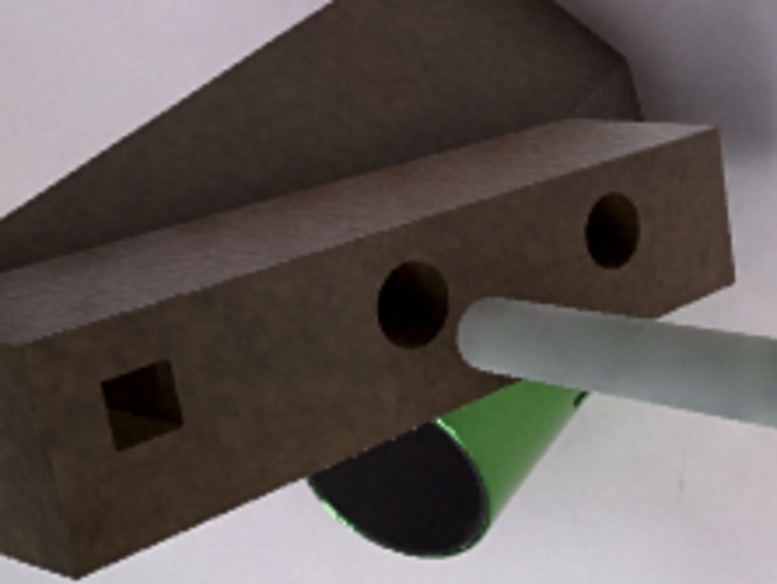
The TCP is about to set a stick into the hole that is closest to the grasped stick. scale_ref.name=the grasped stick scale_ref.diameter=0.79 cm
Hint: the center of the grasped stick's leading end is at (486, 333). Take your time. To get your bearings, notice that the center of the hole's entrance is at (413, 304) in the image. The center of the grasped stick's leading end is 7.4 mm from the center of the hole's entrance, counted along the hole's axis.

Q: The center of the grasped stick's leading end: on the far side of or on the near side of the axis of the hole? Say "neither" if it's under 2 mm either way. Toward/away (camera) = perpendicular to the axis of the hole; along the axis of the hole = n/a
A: Far side
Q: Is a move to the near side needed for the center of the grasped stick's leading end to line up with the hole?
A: Yes
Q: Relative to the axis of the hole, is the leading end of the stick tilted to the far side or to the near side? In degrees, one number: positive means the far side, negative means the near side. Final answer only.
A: 8
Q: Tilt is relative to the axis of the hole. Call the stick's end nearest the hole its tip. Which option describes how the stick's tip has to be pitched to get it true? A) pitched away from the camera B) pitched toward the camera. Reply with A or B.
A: B
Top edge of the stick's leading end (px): (492, 297)
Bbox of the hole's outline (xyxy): [376, 260, 449, 349]
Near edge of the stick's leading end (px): (454, 328)
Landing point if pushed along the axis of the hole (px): (439, 326)
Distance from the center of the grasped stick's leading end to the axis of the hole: 4.5 mm
